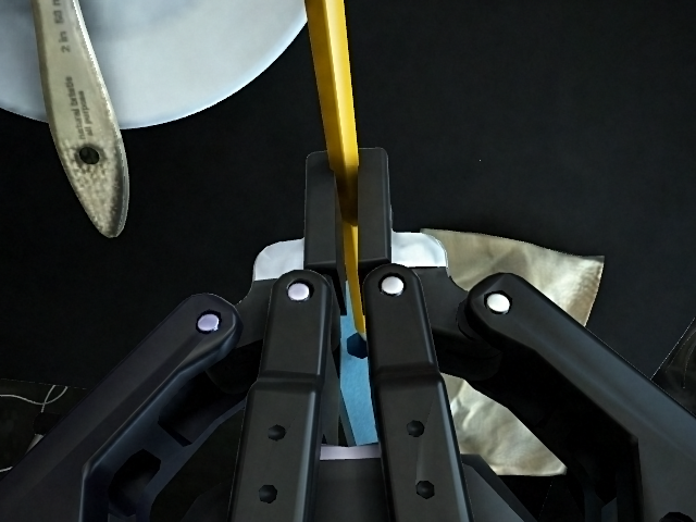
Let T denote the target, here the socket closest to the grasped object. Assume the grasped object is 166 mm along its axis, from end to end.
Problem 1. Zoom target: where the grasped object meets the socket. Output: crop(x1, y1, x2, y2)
crop(310, 280, 420, 390)
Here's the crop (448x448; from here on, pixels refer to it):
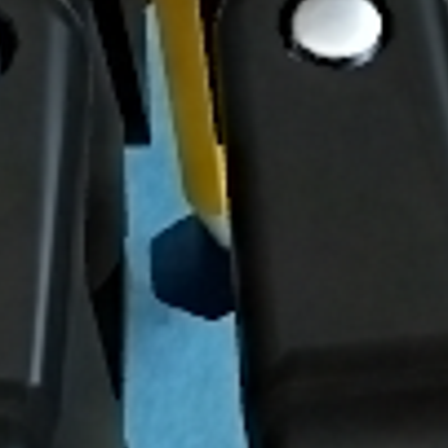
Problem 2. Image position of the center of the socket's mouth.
[207, 263]
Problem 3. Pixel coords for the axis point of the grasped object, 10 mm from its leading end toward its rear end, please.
[224, 201]
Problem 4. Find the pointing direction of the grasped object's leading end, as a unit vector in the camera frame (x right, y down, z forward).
[0.09, 0.59, 0.81]
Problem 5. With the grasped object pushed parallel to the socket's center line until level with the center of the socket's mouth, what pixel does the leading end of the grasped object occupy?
[230, 264]
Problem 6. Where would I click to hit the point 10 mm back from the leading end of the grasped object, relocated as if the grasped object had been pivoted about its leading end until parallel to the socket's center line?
[230, 200]
